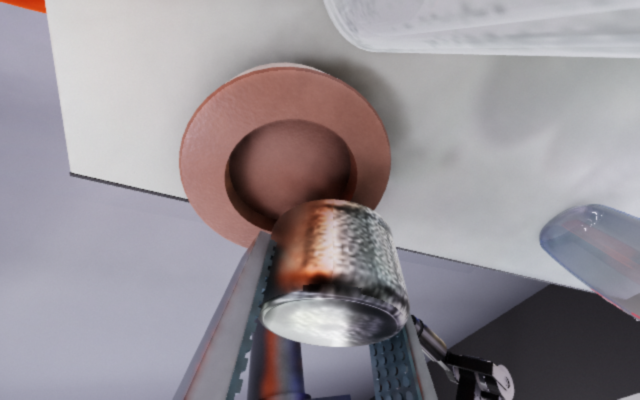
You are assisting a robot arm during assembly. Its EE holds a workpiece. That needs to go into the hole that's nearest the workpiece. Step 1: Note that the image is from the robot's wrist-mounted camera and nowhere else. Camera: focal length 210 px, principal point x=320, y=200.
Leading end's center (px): x=331, y=242
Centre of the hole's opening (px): x=294, y=186
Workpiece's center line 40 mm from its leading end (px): x=329, y=324
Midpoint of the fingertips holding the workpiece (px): x=327, y=268
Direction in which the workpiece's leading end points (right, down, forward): [0.06, -0.66, 0.75]
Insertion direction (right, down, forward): [-0.17, -0.57, 0.80]
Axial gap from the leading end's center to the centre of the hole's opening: 13.1 mm
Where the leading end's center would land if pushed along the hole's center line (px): x=326, y=226
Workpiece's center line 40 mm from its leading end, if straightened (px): x=353, y=318

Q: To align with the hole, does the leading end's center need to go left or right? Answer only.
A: Left

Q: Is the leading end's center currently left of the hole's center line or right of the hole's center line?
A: Right

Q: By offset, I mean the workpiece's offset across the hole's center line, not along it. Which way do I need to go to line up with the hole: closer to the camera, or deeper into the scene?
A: Closer to the camera.

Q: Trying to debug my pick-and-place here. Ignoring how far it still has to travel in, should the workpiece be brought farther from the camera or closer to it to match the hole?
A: Closer

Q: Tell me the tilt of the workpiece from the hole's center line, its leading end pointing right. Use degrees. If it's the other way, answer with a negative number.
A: 14

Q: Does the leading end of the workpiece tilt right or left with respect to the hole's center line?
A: Right

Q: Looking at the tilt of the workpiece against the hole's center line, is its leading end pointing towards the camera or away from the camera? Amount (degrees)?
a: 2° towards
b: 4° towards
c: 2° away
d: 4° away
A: b

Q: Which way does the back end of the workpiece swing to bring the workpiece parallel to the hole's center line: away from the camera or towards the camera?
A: Towards
